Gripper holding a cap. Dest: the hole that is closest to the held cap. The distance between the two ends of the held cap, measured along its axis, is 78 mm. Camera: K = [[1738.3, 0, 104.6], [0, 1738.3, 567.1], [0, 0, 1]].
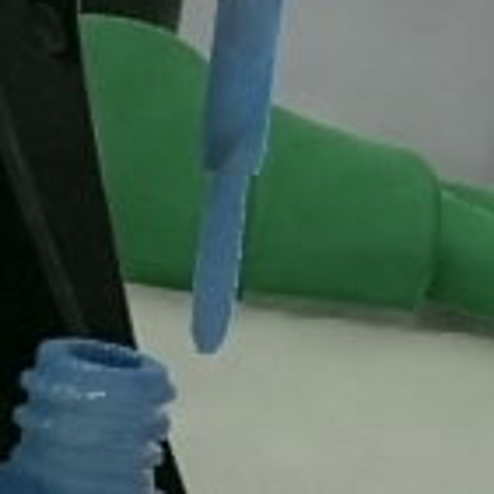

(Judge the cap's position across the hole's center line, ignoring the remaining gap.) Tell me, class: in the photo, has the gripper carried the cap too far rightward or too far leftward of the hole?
It has carried it too far rightward.
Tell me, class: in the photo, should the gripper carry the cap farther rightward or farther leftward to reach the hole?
It should carry it farther leftward.
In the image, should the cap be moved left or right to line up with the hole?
Left
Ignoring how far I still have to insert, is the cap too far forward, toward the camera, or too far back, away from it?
It's too far forward.
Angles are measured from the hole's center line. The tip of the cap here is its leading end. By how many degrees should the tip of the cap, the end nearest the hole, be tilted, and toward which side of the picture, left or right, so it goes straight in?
4° to the left
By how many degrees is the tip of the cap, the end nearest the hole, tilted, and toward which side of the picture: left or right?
4° to the right
